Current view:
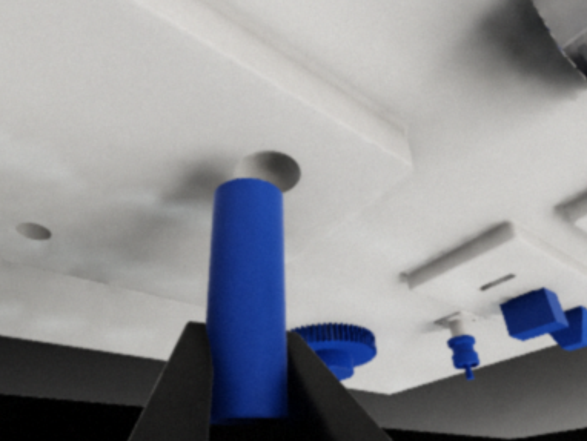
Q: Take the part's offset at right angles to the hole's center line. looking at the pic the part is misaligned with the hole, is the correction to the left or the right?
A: to the right
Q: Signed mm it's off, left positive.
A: 4.7 mm
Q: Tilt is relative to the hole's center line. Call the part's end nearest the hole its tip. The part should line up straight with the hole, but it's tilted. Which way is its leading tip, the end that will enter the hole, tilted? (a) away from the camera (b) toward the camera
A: b
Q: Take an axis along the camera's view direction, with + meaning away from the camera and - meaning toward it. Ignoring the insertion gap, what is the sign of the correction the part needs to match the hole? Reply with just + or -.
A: +
